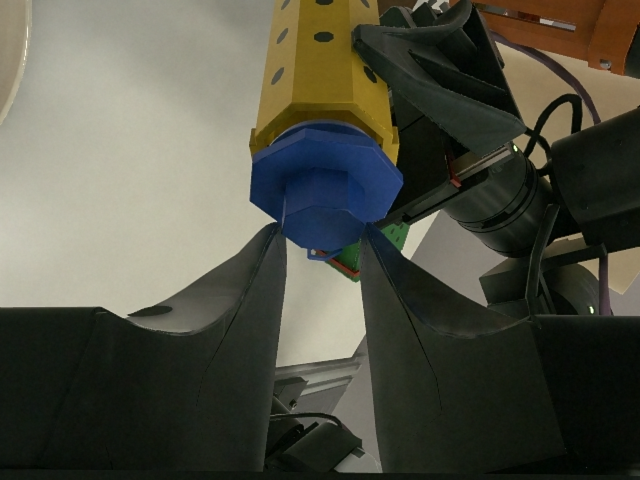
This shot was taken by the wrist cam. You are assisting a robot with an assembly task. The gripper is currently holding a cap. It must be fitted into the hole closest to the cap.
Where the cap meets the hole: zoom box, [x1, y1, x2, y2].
[210, 20, 440, 250]
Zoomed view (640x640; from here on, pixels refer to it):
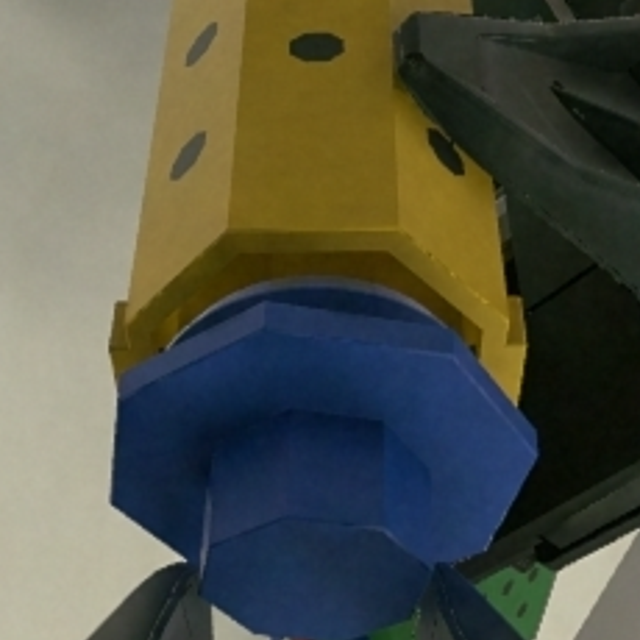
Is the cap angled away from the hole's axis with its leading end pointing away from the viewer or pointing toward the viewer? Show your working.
If it were straight, the cap would be seen about 44° from end-on
It's seen about 48° from end-on
Its tail end leans 48 - 44 = 4° away from the viewer, so its leading end points toward the viewer
So: Toward
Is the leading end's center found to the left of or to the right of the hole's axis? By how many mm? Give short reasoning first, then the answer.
Leading end at (318, 381), hole at (316, 383)
Gap along the axis ≈ 5.0 mm
Pushed straight in, it lands at (318, 353)
Its miss has a component of 1.6 px to the right
Scale that way ≈ 8.07 px/mm
Offset = 1.6 / 8.07 = 0.2 mm
So: Right, 0.2 mm
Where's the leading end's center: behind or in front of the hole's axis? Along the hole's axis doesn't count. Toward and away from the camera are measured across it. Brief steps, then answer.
Leading end at (318, 381), hole at (316, 383)
Gap along the axis ≈ 5.0 mm
Pushed straight in, it lands at (318, 353)
Its miss has a component of 30.3 px toward the viewer
Scale that way ≈ 6.01 px/mm
Offset = 30.3 / 6.01 = 5.0 mm
So: In front
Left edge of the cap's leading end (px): (168, 379)
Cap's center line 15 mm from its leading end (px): (316, 482)
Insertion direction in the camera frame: [0.02, -0.81, 0.58]
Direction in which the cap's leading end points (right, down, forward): [0.02, -0.86, 0.52]
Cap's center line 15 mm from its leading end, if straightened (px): (317, 475)
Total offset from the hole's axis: 5.0 mm
